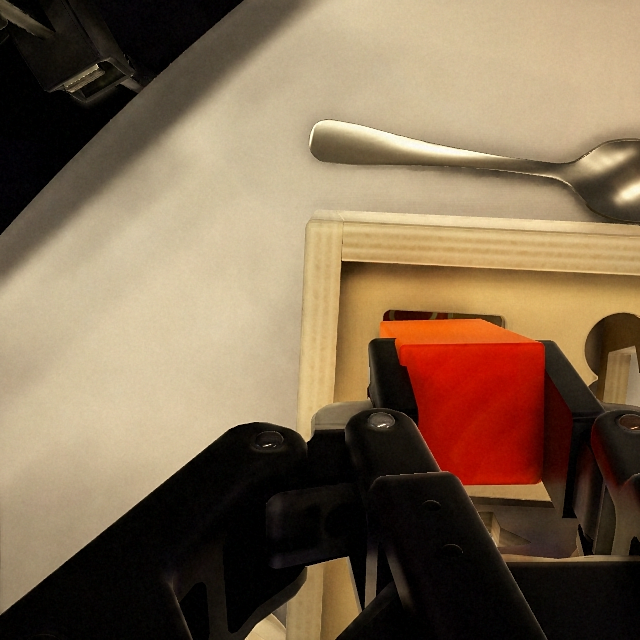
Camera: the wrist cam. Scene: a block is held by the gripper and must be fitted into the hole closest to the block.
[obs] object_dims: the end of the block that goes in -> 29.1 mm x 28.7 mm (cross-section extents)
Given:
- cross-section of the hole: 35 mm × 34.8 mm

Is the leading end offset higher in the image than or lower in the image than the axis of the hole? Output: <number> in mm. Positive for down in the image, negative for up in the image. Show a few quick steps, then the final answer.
Leading end at (432, 371), hole at (440, 372)
Gap along the axis ≈ 6.5 mm
Pushed straight in, it lands at (429, 366)
Its miss has a component of 6.5 px up in the image
Scale that way ≈ 3.4 px/mm
Offset = 6.5 / 3.4 = 1.9 mm
So: -1.9
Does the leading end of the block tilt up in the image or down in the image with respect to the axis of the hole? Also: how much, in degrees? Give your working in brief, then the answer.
Leading end at (432, 371)
50 mm back along its center line: (463, 405)
If it were straight, that would be at (464, 424)
The difference has a component of 19.4 px up in the image
At about 4.55 px/mm, that's 19.4 / 4.55 = 4.3 mm
Its tail end leans asin(4.3 / 50) = 5° that way, so its leading end points down in the image
So: Down, 5 degrees
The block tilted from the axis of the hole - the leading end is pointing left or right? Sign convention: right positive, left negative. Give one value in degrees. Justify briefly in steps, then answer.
Leading end at (432, 371)
50 mm back along its center line: (463, 405)
If it were straight, that would be at (464, 424)
The difference has a component of 1.4 px left
At about 4.71 px/mm, that's 1.4 / 4.71 = 0.3 mm
Its tail end leans asin(0.3 / 50) = 0° that way
So: 0
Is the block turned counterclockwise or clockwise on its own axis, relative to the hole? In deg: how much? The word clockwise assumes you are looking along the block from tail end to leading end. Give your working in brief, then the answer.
Across its leading end, its midline runs from (380, 372) to (483, 369)
Matched to the hole, that would run from (380, 368) to (483, 374)
So it's rolled about 5° counterclockwise
So: Counterclockwise, 5 degrees
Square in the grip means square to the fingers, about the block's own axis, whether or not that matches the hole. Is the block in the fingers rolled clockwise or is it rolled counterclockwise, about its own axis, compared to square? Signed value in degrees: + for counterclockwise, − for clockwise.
2
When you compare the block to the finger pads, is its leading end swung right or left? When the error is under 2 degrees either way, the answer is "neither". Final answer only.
neither
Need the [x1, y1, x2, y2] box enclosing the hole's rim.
[375, 309, 506, 434]
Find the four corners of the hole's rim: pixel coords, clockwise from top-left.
(383, 309), (506, 315), (495, 434), (375, 428)
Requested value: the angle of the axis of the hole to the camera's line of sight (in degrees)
16 degrees
